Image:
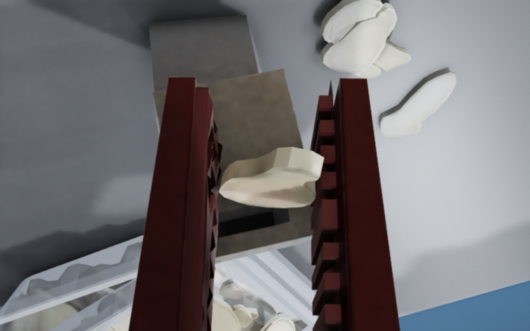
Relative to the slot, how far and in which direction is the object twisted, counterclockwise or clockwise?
It's twisted 19.4° clockwise.
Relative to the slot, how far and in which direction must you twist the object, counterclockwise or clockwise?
Twist it 19.4° counterclockwise.
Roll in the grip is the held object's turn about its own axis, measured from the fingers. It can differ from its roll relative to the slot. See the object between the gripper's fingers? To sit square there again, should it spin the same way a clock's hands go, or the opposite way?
It should spin the opposite way to a clock's hands, by 5.3°.
